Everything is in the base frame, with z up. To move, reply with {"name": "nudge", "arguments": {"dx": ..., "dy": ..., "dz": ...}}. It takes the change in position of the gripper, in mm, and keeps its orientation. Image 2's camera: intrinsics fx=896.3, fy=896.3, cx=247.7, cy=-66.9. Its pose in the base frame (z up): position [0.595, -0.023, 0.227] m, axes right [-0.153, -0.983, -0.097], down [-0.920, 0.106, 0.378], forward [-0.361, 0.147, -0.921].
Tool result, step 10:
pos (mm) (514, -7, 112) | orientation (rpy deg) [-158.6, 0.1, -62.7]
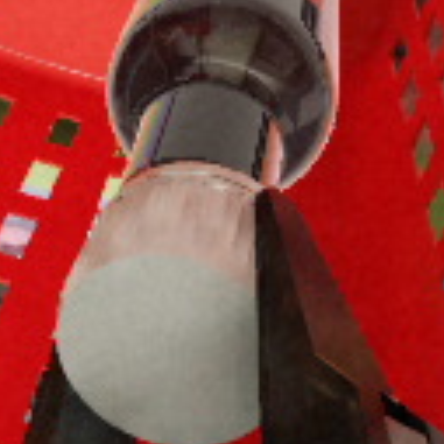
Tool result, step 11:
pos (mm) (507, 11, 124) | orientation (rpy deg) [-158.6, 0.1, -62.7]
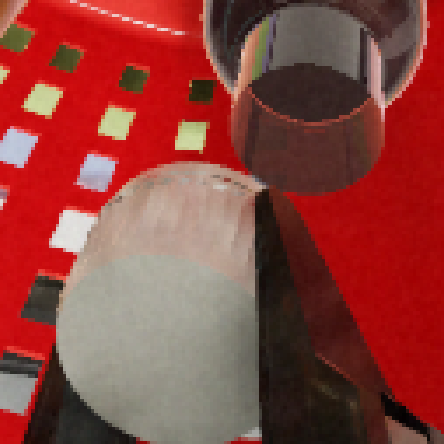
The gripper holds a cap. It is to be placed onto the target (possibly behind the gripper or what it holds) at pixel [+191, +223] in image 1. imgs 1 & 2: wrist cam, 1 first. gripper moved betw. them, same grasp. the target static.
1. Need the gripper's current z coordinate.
124 mm

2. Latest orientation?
[-158.6, 0.1, -62.7]

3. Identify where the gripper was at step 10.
(514, -7, 112)
